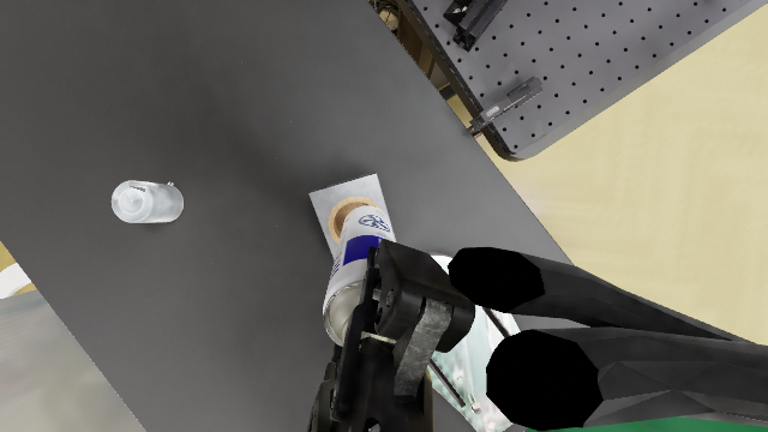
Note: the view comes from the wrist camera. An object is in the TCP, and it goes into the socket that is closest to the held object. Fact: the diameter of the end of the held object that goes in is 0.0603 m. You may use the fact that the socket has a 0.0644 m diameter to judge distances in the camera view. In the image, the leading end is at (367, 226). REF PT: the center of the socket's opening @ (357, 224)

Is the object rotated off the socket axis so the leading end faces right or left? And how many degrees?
left, 1°
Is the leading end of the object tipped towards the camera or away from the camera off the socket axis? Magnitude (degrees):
towards, 1°
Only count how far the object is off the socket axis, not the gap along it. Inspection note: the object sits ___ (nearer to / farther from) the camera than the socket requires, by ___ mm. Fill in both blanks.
Nearer to, 4.8 mm
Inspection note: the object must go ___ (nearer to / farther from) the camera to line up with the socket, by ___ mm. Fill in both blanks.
Farther from, 4.8 mm
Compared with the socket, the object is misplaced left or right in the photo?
Right
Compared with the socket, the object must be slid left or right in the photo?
Left
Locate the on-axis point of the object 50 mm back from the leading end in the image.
(367, 243)
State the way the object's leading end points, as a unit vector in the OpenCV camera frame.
[-0.07, -0.32, 0.95]
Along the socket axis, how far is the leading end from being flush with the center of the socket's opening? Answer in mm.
Can't tell exactly from this far: probably 2 to 37 mm. A closer look would settle it.
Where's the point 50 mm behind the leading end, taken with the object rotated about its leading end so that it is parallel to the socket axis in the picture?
(366, 242)
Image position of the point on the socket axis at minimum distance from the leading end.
(356, 229)
